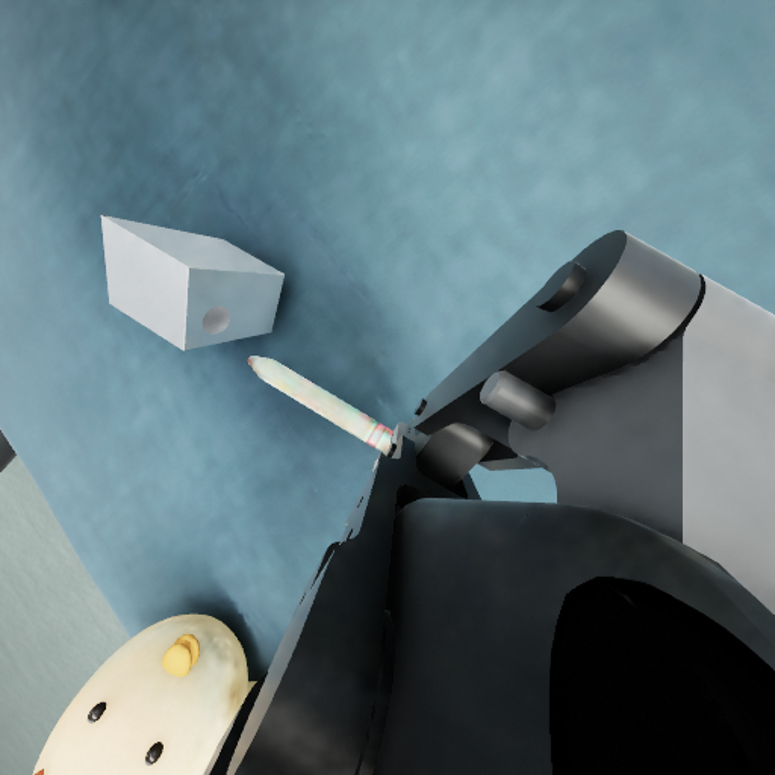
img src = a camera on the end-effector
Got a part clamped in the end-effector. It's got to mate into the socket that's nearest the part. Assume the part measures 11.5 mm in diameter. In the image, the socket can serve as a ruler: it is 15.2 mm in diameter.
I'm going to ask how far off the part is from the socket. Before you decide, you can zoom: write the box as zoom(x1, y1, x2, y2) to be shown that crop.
zoom(160, 290, 330, 460)
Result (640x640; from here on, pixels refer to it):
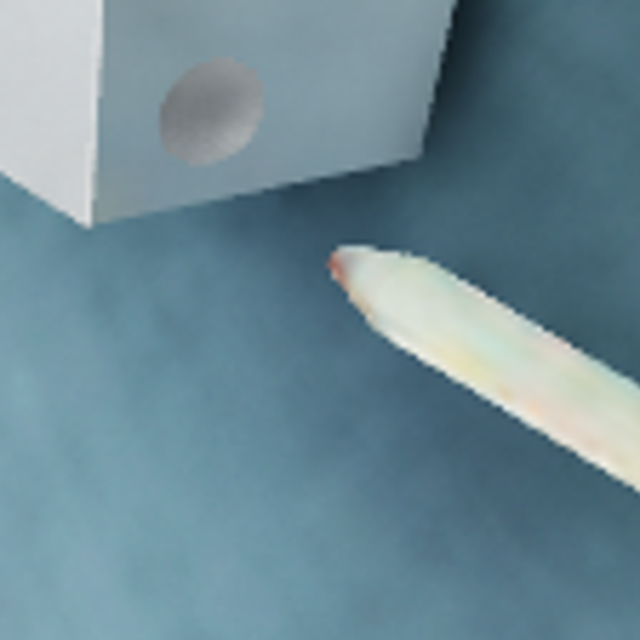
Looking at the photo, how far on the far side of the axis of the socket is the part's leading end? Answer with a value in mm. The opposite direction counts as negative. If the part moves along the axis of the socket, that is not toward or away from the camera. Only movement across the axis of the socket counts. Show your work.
Leading end at (339, 257), socket at (214, 112)
Gap along the axis ≈ 21.1 mm
Pushed straight in, it lands at (218, 182)
Its miss has a component of 46.4 px farther from the camera
Scale that way ≈ 5.82 px/mm
Offset = 46.4 / 5.82 = 8.0 mm
Answer: 8.0
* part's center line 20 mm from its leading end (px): (460, 330)
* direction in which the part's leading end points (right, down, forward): [-0.86, -0.50, 0.08]
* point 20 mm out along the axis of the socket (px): (335, 186)
